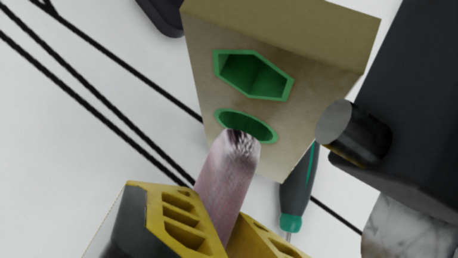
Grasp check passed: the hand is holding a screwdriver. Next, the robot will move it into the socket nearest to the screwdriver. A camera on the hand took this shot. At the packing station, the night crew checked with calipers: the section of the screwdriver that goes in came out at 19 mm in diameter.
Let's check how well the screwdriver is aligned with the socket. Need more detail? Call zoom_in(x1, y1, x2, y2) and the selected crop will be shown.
zoom_in(130, 78, 310, 258)
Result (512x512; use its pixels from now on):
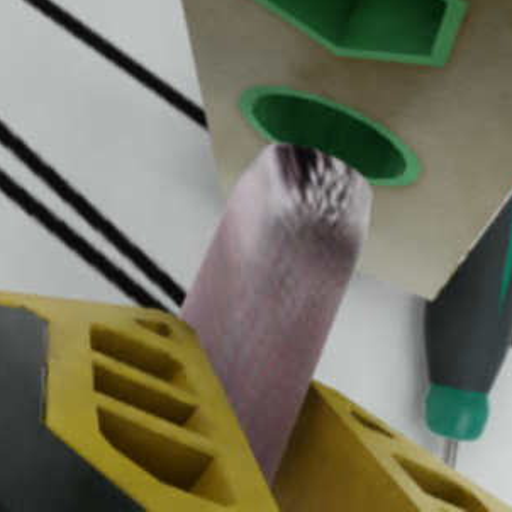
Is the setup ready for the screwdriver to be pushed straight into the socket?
Not yet. Shift the screwdriver 5 mm away from the camera. Then push it straight in.
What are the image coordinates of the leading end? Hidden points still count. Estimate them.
[321, 161]
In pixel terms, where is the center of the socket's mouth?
[327, 138]
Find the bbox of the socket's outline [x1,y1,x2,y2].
[251, 94, 406, 179]
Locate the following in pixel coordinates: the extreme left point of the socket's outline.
[250, 105]
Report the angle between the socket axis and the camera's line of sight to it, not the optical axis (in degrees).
70 degrees
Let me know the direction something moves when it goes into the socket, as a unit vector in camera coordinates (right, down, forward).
[0.39, -0.86, 0.32]
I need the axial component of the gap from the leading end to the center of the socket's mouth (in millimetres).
5 mm
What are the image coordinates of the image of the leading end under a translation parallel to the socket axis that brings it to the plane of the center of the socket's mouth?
[335, 128]
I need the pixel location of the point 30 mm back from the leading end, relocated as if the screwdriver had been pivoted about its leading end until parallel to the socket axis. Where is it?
[232, 366]
